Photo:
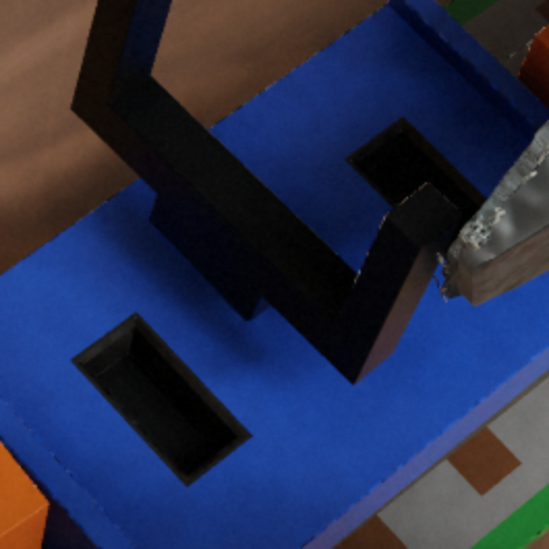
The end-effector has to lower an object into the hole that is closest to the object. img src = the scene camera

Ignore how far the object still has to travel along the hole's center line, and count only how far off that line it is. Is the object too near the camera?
No
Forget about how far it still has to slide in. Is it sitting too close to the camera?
No
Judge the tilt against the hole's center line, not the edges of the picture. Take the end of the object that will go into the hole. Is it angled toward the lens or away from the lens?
Toward the lens
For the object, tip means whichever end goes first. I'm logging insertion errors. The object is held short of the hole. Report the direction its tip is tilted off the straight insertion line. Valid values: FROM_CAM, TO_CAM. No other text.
TO_CAM
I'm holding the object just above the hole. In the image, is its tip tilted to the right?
No
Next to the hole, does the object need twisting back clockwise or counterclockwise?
clockwise
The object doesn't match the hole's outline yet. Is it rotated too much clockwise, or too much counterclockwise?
It's rotated too much counterclockwise.
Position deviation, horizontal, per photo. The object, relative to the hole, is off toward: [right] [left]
Right
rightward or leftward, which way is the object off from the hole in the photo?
rightward
